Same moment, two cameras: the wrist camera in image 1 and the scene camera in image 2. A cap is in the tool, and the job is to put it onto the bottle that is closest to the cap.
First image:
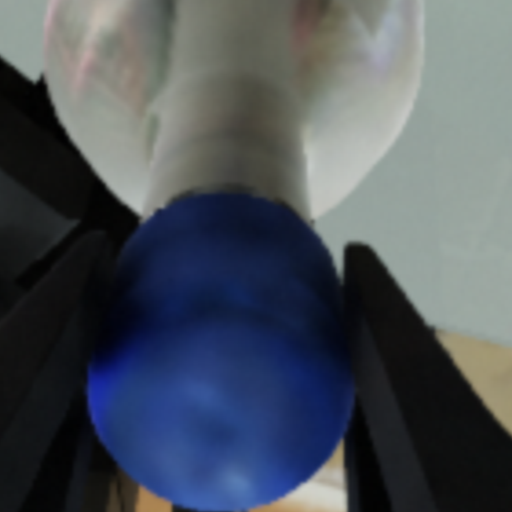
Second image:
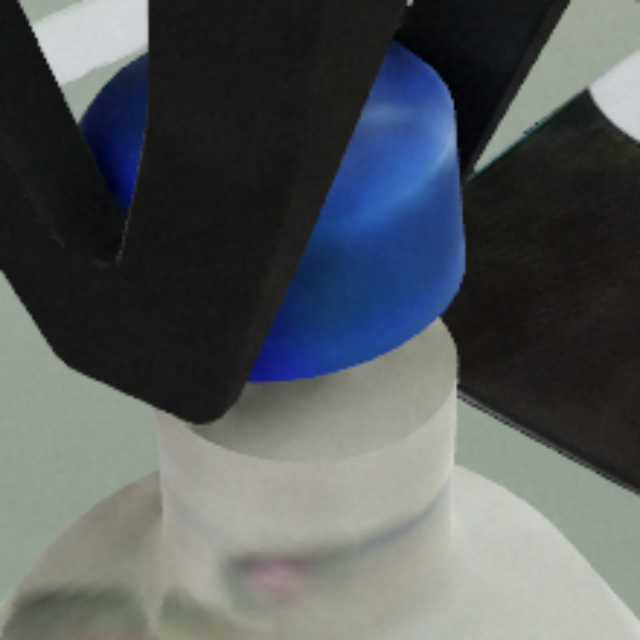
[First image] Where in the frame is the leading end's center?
x=225, y=297
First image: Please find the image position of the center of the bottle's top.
x=225, y=260
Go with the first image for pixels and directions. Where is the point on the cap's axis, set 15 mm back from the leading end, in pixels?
x=219, y=407
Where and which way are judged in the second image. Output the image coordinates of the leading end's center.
x=283, y=269
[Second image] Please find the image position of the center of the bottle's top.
x=305, y=359
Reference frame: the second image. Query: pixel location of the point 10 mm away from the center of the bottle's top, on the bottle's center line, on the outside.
x=304, y=259
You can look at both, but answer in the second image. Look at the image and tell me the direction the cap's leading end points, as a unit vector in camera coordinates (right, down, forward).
[0.06, 0.80, 0.59]
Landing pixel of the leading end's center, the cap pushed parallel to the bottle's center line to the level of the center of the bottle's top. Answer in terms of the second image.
x=285, y=348
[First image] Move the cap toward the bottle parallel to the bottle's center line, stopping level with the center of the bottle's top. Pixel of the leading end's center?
x=227, y=247
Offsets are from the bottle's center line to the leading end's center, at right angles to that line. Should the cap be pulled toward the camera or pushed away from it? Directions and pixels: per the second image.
pulled
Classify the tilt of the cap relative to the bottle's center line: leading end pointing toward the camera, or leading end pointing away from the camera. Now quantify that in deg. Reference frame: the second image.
Toward, 3°
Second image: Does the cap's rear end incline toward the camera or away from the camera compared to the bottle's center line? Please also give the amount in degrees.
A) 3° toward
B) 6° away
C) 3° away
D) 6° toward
C
